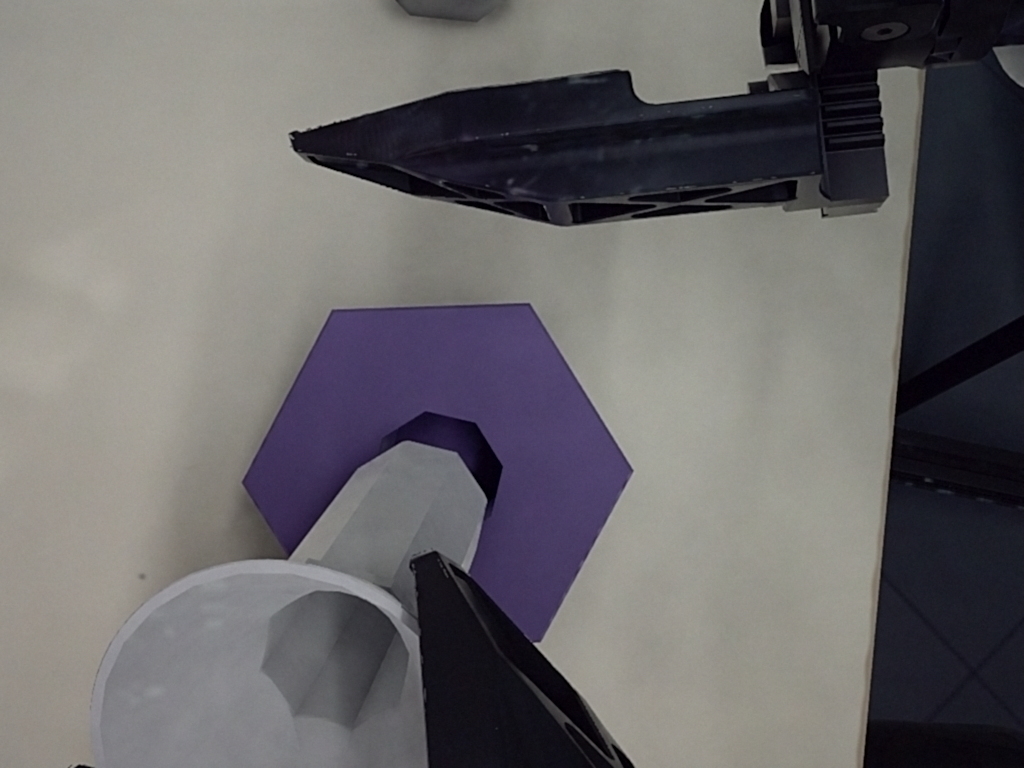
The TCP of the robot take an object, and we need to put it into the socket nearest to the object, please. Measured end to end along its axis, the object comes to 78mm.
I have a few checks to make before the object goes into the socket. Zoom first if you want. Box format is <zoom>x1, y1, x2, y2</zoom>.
<zoom>220, 368, 620, 768</zoom>
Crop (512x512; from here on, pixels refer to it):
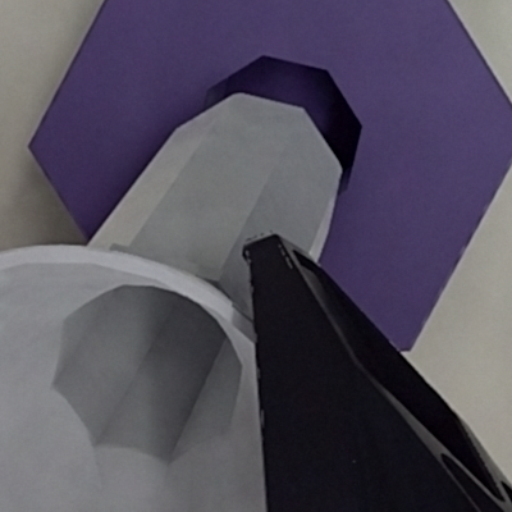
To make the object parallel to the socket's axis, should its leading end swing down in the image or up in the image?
Down
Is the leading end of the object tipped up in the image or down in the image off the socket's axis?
Up
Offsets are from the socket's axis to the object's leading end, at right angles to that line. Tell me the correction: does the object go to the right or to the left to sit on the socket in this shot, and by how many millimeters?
To the right, 1.0 millimeters
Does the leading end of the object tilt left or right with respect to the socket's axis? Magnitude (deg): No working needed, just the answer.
5.1° right
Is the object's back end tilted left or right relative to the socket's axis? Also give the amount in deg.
5.1° left
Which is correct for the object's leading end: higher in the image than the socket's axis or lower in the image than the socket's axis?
Lower
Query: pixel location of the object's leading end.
(257, 171)
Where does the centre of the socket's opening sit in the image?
(277, 139)
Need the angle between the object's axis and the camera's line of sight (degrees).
22.8
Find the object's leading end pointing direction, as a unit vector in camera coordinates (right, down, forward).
[0.11, -0.24, 0.96]
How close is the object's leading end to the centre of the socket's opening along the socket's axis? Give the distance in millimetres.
Hard to tell when looking along the axis: roughly 2 to 24 mm. A side view would settle it.
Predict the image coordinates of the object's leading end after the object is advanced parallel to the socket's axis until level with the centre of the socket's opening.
(270, 153)
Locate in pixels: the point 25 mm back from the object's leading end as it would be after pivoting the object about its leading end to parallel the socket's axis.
(236, 202)
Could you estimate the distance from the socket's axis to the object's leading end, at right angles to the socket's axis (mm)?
2.2
